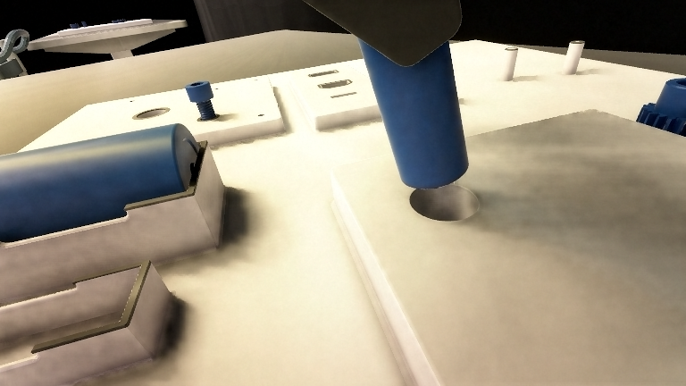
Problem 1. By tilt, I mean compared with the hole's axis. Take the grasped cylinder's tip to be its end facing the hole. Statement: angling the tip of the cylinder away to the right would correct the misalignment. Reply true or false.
false

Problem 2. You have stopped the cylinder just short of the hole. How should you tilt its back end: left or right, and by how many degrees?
Right, 14°

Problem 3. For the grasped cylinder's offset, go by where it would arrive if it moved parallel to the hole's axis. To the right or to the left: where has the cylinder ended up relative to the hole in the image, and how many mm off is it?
To the left, 2.9 mm

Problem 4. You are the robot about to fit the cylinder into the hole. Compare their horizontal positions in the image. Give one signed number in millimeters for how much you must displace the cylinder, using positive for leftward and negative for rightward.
-2.9 mm

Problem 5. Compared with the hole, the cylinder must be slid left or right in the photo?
Right
